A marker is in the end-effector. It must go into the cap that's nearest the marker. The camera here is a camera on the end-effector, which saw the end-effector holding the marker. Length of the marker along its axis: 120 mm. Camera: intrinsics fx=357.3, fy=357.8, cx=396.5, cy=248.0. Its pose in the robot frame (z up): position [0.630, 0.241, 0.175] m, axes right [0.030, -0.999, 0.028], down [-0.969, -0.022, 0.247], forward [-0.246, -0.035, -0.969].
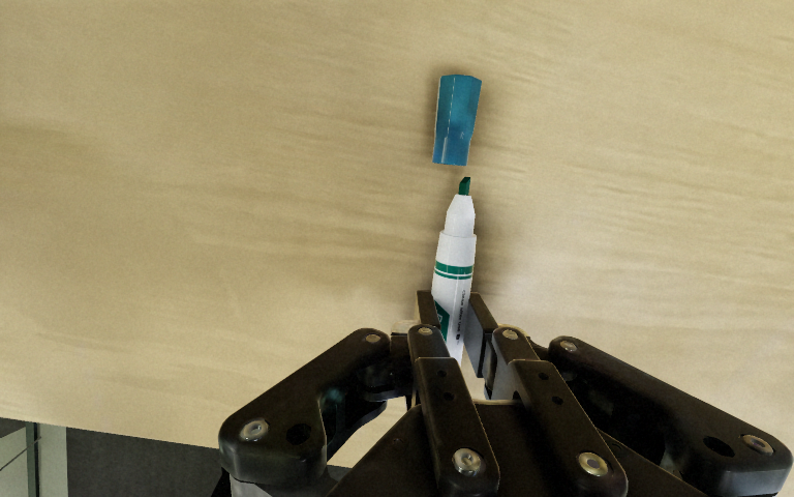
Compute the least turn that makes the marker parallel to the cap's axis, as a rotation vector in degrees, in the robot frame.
[0, 1, -1]
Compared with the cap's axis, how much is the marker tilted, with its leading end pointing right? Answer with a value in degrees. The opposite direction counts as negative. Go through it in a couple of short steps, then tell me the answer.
Leading end at (466, 176)
50 mm back along its center line: (451, 287)
If it were straight, that would be at (450, 288)
The difference has a component of 1.1 px right
At about 2.22 px/mm, that's 1.1 / 2.22 = 0.5 mm
Its rear end leans asin(0.5 / 50) = 1° that way, so its leading end points left
=> -1
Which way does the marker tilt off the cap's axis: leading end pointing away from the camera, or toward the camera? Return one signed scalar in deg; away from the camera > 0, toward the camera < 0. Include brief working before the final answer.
If it were straight, the marker would be seen about 91° from end-on
It's seen about 92° from end-on
Its rear end leans 92 - 91 = 1° away from the camera, so its leading end points toward the camera
=> -1
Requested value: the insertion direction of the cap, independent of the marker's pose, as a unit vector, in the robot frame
[1.00, -0.07, -0.01]
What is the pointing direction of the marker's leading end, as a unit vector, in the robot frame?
[1.00, -0.05, 0.00]
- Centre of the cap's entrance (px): (449, 164)
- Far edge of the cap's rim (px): (449, 164)
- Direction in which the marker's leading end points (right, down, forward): [0.09, -0.97, -0.25]
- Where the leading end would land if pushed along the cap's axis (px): (468, 166)
